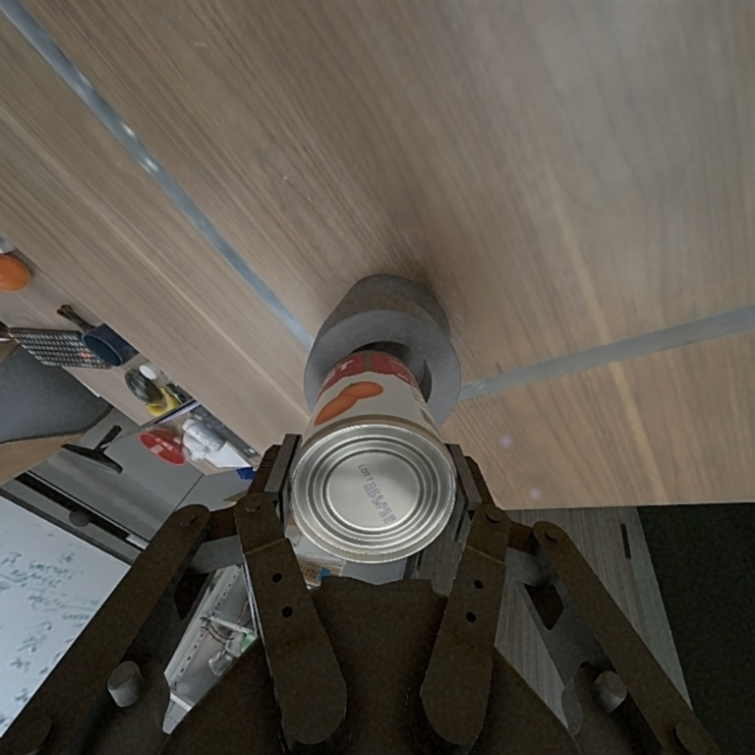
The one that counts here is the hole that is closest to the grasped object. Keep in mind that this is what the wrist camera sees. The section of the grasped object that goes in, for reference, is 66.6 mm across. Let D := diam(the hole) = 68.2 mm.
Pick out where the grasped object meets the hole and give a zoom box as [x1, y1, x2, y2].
[220, 300, 520, 600]
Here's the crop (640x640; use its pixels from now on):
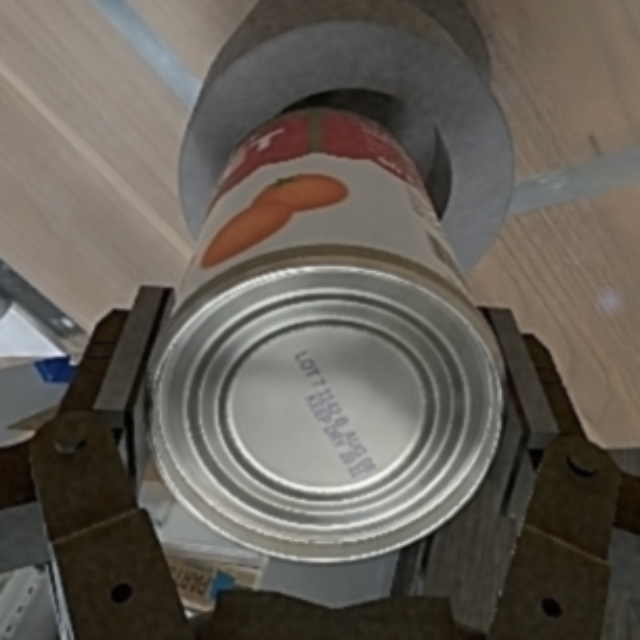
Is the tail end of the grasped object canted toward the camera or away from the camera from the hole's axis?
toward
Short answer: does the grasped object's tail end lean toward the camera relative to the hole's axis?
yes
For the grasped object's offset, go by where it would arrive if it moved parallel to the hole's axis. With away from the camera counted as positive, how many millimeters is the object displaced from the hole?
3.7 mm
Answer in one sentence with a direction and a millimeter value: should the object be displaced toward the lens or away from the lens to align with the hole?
It should be displaced 3.7 mm toward the lens.
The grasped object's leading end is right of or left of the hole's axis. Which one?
left
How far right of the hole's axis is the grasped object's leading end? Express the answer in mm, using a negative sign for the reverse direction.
-9.6
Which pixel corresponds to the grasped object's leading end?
(320, 208)
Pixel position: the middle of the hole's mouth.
(348, 188)
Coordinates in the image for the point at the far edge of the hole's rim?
(356, 275)
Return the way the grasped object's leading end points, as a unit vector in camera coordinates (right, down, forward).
[-0.03, -0.33, 0.94]
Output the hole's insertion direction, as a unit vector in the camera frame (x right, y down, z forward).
[-0.05, -0.43, 0.90]
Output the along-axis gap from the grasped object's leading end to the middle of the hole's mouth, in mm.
5.0
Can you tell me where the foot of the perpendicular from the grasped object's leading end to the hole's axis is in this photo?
(349, 195)
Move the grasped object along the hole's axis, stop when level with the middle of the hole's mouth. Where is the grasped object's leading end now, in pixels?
(319, 201)
